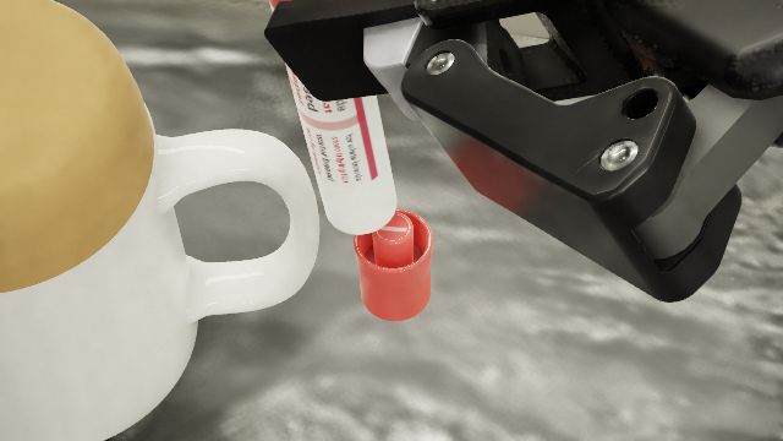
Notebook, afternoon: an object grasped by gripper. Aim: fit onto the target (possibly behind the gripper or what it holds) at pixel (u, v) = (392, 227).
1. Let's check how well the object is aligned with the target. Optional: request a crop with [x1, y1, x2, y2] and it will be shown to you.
[240, 110, 410, 280]
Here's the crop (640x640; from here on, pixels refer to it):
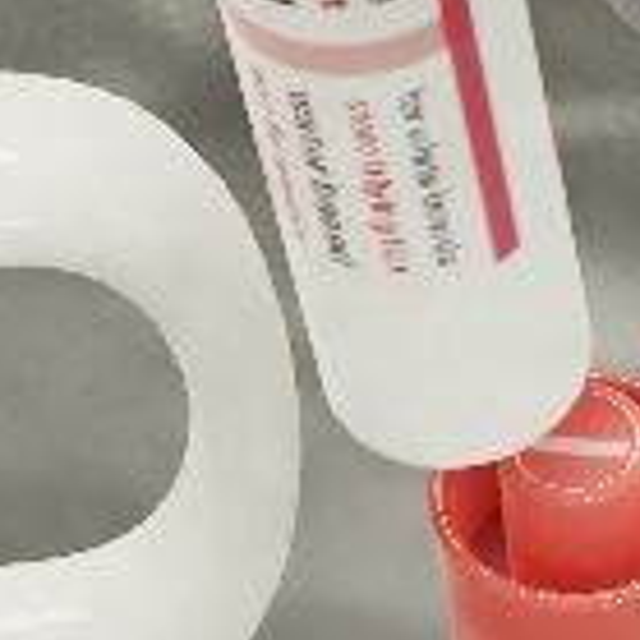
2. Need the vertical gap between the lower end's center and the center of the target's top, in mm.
1
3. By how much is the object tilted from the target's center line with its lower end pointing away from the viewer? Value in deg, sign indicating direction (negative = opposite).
1
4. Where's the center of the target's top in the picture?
(575, 440)
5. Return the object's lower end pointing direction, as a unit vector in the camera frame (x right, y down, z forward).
[0.12, 0.57, 0.81]
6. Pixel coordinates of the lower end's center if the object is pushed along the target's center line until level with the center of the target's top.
(459, 373)
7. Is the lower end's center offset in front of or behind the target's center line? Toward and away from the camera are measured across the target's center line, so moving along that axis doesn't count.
behind
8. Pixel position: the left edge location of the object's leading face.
(323, 376)
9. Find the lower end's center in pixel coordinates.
(458, 360)
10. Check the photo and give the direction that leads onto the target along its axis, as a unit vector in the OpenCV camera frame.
[0.03, 0.60, 0.80]
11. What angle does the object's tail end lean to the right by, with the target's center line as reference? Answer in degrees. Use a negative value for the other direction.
-5
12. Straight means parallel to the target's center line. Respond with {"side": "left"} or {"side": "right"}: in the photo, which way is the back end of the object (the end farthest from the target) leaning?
{"side": "left"}
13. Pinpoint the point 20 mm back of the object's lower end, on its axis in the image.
(412, 167)
